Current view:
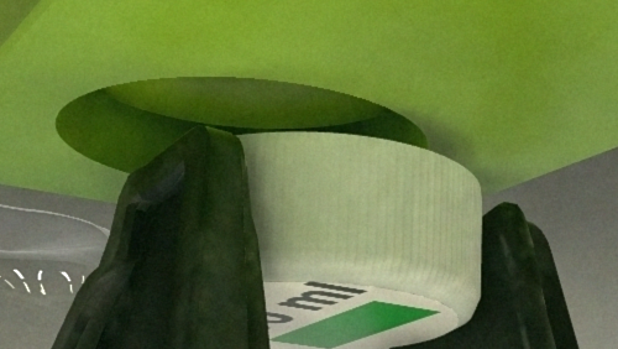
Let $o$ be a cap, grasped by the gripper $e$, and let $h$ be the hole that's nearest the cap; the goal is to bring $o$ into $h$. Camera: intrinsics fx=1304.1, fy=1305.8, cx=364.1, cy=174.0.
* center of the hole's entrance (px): (243, 142)
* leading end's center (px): (310, 193)
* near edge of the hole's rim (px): (242, 77)
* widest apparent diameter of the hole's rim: 374 px
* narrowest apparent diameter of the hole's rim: 114 px
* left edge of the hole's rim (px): (56, 131)
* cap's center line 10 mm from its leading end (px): (307, 295)
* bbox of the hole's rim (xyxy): [55, 76, 428, 192]
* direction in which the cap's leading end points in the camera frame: [0.01, -0.94, 0.33]
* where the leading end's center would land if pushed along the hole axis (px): (312, 146)
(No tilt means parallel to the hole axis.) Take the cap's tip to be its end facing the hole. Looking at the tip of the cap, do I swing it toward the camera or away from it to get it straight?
Toward
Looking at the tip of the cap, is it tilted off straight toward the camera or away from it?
Away
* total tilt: 3 degrees
